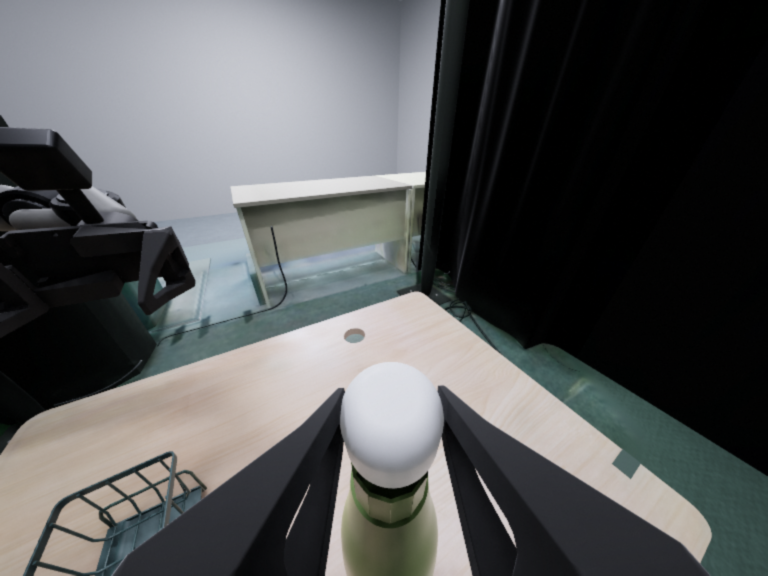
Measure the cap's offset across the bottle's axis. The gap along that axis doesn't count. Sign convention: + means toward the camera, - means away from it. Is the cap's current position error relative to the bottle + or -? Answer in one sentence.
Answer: The error is -.
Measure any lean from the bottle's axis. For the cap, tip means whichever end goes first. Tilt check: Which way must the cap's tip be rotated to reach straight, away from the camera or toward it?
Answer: The tip must be rotated 6° toward the camera.
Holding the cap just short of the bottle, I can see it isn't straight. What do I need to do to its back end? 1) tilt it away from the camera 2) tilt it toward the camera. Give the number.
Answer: 1
